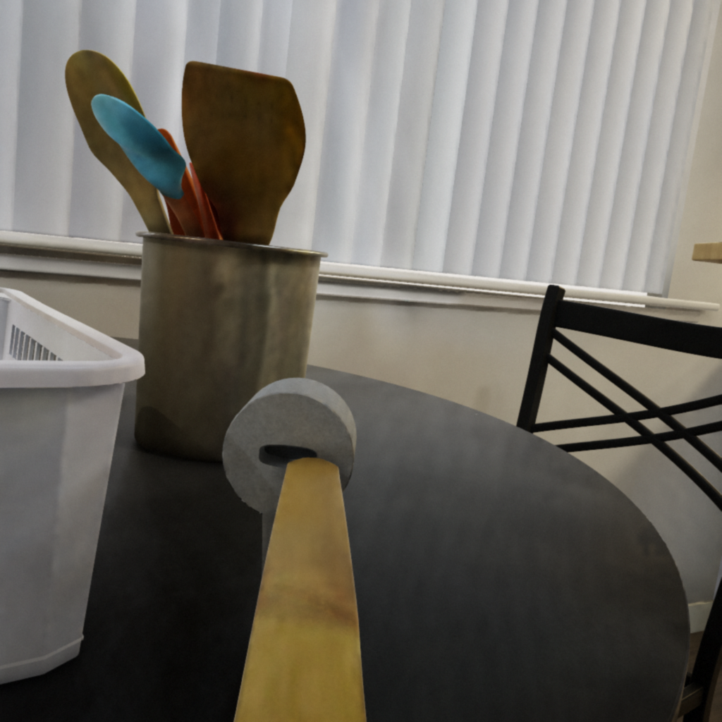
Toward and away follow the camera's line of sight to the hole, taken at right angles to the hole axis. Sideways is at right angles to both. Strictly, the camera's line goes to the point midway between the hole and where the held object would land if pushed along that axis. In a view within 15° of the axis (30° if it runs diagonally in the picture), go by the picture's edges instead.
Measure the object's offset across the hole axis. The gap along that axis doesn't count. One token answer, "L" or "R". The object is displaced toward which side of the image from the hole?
R
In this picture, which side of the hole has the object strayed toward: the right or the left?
It has strayed toward the right.
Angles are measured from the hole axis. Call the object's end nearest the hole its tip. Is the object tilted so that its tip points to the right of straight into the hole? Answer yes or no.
no
